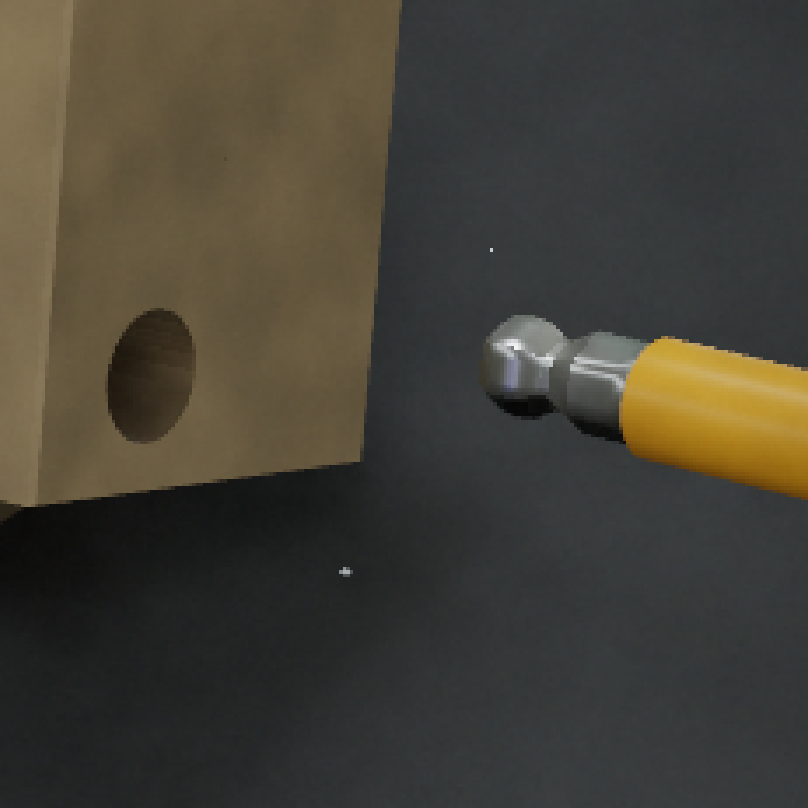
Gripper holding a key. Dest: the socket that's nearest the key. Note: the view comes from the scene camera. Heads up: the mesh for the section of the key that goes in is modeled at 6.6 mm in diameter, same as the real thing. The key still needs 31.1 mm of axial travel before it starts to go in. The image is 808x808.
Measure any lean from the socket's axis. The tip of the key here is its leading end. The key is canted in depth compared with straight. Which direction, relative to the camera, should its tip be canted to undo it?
Away from the camera
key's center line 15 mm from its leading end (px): (698, 408)
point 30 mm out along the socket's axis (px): (506, 453)
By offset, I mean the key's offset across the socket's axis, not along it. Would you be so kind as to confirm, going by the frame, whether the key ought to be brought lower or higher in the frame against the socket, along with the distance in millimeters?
Lower, 5.7 mm
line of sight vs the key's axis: 59 degrees
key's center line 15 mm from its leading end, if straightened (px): (691, 399)
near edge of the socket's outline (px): (108, 367)
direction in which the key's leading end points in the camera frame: [-0.80, -0.23, 0.55]
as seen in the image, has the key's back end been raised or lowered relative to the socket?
it's been lowered.
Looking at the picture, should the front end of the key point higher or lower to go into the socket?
lower
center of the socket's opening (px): (151, 376)
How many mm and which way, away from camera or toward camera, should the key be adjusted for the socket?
4.6 mm away from the camera.
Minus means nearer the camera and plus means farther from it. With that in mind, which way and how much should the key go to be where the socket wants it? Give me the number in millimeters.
+4.6 mm
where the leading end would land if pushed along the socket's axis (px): (126, 284)
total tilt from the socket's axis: 5 degrees
